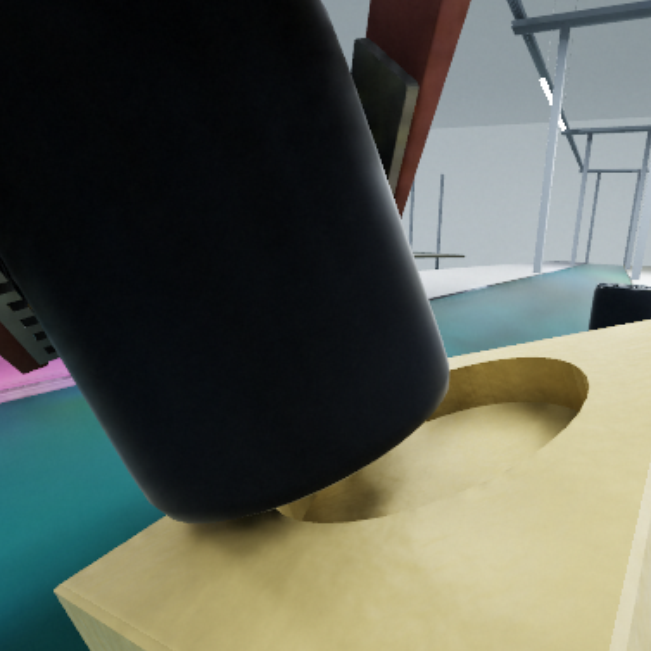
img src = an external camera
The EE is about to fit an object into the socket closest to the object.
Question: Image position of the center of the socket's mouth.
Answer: (425, 418)
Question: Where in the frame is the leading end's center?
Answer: (316, 428)
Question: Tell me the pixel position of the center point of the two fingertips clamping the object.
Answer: (228, 262)
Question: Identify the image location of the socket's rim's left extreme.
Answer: (270, 485)
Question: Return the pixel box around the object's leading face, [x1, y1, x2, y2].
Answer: [166, 367, 450, 530]
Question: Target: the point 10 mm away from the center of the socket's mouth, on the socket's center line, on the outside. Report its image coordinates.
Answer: (409, 378)
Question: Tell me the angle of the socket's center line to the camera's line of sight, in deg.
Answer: 71°
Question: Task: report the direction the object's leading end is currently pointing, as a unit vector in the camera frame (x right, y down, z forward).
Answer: [0.33, 0.91, 0.26]
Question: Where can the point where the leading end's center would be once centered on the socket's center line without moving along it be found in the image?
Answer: (417, 399)
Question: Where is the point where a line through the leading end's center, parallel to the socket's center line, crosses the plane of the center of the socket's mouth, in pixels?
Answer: (324, 446)
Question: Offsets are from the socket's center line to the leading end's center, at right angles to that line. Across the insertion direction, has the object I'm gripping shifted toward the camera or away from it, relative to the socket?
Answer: It has shifted away from the camera.
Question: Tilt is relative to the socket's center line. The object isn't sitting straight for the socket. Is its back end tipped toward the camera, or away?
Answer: Toward
